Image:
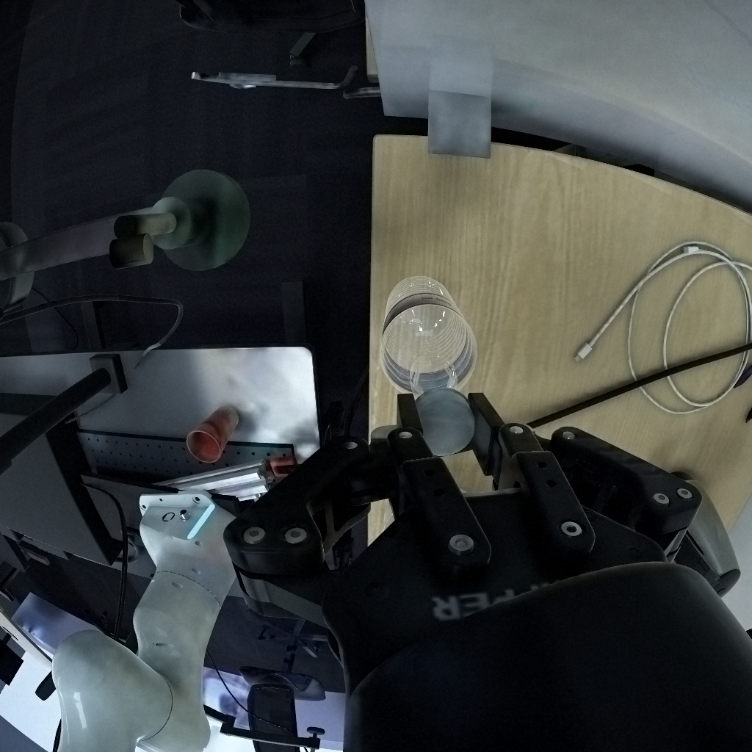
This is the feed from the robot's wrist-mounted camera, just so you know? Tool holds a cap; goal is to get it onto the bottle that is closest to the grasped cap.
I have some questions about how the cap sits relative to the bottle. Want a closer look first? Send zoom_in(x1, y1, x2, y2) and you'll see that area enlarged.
zoom_in(380, 330, 500, 450)
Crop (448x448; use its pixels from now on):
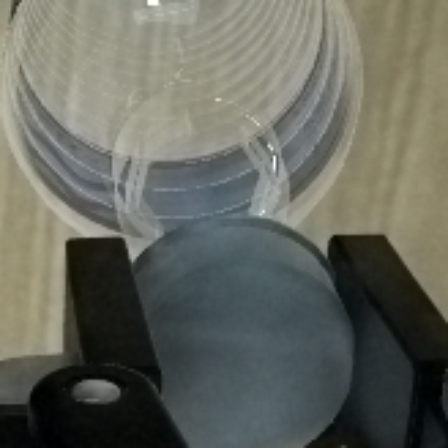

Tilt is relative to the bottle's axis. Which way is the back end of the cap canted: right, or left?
It's canted right.

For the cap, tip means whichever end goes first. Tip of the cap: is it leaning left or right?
Left.

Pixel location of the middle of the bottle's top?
(203, 200)

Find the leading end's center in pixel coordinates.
(226, 325)

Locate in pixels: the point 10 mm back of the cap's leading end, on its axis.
(240, 363)

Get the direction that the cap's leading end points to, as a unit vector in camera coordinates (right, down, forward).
[-0.01, -0.34, 0.94]

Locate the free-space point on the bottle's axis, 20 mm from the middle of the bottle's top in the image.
(214, 263)

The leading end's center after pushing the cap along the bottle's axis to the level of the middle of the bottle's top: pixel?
(204, 202)

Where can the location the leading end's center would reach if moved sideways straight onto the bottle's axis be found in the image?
(225, 323)
